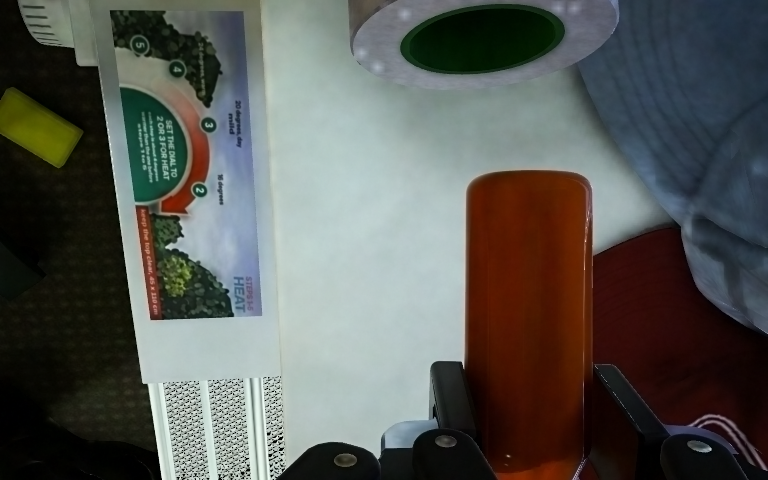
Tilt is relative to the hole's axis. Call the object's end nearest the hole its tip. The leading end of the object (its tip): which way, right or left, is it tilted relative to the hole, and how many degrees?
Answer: Right, 5°
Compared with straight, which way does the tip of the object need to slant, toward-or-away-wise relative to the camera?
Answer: Away from the camera
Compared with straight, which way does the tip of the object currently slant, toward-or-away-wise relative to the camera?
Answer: Toward the camera
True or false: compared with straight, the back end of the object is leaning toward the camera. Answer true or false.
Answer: false
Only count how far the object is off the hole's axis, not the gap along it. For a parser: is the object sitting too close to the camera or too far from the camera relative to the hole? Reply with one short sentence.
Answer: It is too far from the camera.
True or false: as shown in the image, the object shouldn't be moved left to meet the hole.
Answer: False
